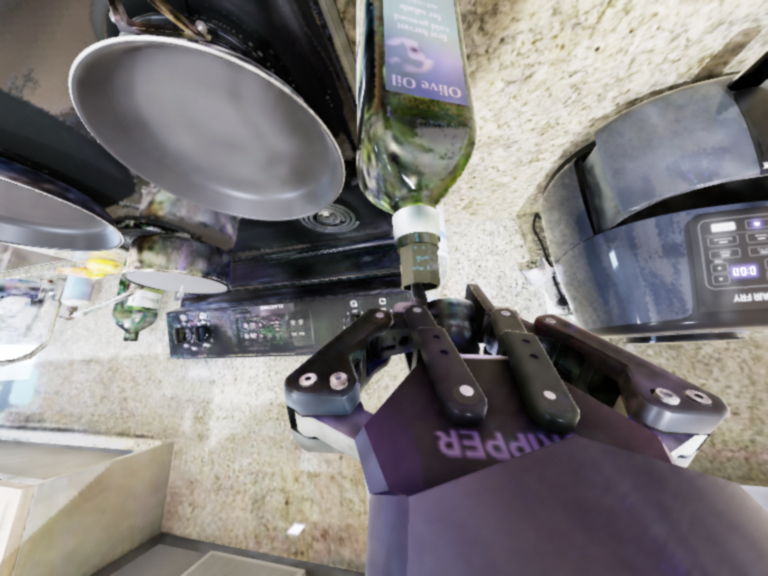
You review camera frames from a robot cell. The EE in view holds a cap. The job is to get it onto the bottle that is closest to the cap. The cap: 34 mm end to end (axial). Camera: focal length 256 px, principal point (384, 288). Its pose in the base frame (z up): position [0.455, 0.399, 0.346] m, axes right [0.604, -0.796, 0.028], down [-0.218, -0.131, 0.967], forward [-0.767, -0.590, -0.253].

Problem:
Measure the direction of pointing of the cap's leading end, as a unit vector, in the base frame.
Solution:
[-0.11, -0.17, -0.98]
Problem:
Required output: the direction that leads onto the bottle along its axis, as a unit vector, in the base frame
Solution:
[0.00, 0.00, -1.00]
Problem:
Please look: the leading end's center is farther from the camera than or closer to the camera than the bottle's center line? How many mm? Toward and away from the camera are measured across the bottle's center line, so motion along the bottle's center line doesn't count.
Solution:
Can't tell exactly from this view: probably between 8 mm closer and 4 mm farther. I'd look again from closer, or from another side.
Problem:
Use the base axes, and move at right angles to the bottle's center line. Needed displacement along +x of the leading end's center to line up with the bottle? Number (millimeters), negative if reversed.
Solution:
-14
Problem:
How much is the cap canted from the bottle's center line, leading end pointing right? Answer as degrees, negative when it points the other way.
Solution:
+1.6
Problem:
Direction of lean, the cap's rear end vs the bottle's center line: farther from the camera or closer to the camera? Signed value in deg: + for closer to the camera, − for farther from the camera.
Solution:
+11.4
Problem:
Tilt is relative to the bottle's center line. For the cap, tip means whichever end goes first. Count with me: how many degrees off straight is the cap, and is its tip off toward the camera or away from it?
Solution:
11.4 degrees, away from the camera.
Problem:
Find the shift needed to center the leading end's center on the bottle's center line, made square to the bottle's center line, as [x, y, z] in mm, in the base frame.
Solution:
[-13.7, 8.5, 0.0]
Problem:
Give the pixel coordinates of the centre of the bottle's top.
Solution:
(420, 287)
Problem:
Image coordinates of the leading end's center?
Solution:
(447, 307)
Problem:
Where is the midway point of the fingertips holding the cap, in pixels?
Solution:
(443, 295)
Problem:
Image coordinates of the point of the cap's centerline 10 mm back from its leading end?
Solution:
(449, 323)
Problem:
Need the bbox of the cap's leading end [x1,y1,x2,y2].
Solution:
[422, 297, 474, 316]
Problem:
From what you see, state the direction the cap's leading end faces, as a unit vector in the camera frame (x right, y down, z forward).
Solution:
[0.04, -0.90, 0.43]
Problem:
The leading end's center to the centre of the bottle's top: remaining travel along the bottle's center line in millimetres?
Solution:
15 mm
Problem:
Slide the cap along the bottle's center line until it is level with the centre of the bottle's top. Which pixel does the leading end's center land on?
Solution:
(445, 284)
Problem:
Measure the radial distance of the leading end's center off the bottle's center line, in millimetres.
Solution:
16
